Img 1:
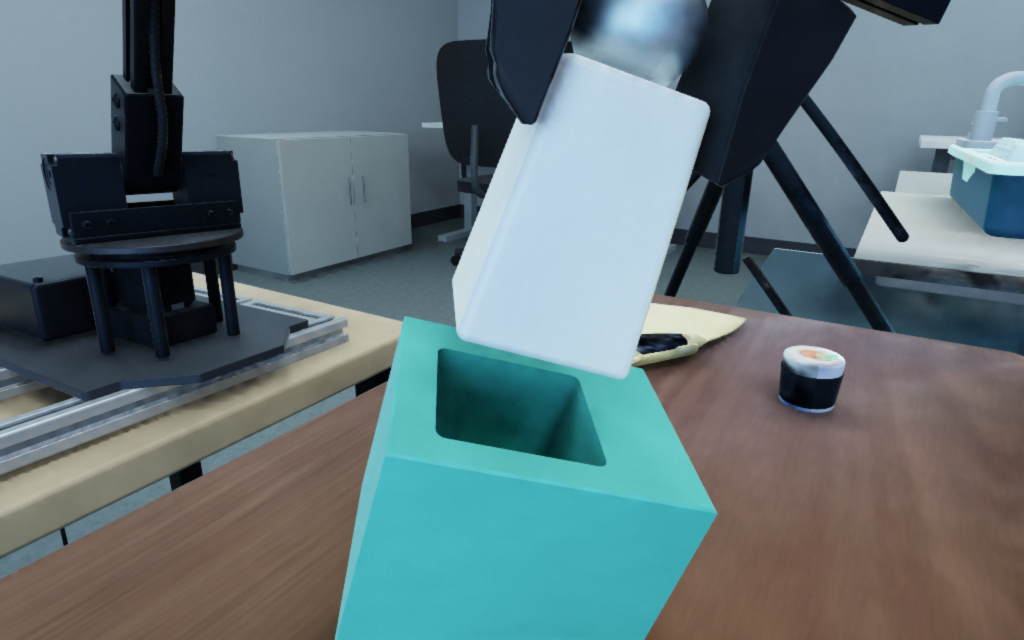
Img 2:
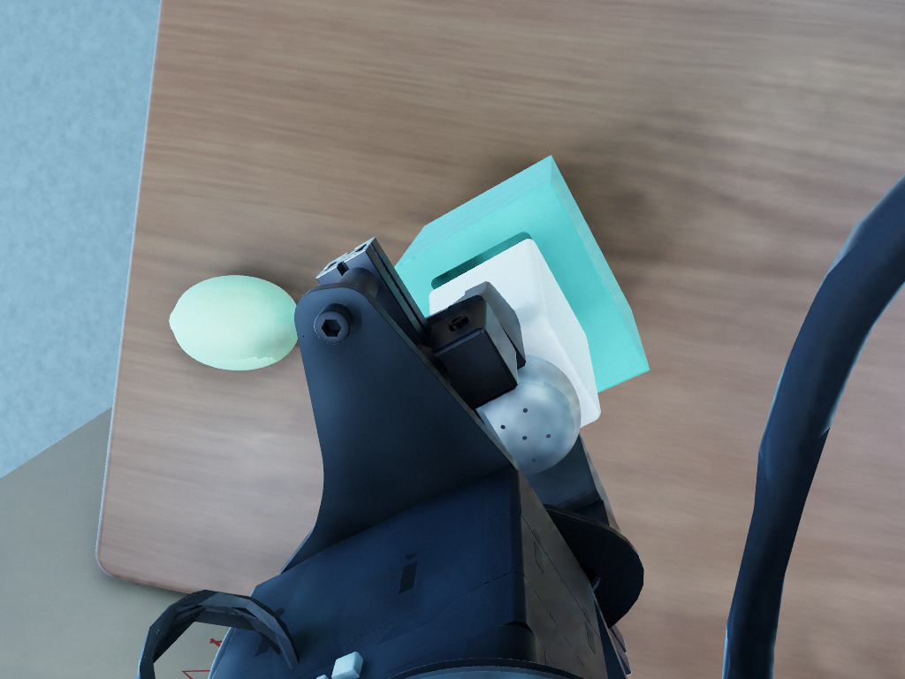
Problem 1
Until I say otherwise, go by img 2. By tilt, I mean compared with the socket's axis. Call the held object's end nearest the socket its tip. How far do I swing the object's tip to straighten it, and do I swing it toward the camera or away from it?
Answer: 2°, toward the camera
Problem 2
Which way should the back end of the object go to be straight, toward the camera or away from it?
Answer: Away from the camera, by 2°.
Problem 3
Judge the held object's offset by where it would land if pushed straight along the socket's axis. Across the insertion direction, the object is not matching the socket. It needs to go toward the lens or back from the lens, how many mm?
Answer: Back from the lens, 3.2 mm.
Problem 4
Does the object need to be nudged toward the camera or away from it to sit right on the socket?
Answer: Away from it
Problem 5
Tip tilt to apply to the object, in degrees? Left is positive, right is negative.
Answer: -5°
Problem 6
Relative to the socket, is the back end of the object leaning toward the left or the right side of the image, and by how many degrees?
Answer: Toward the right side, 5 degrees
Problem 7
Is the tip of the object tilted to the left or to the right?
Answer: The tip is tilted to the left.
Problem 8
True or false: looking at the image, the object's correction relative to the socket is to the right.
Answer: False
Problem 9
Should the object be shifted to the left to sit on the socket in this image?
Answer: Yes
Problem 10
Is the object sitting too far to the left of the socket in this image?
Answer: No
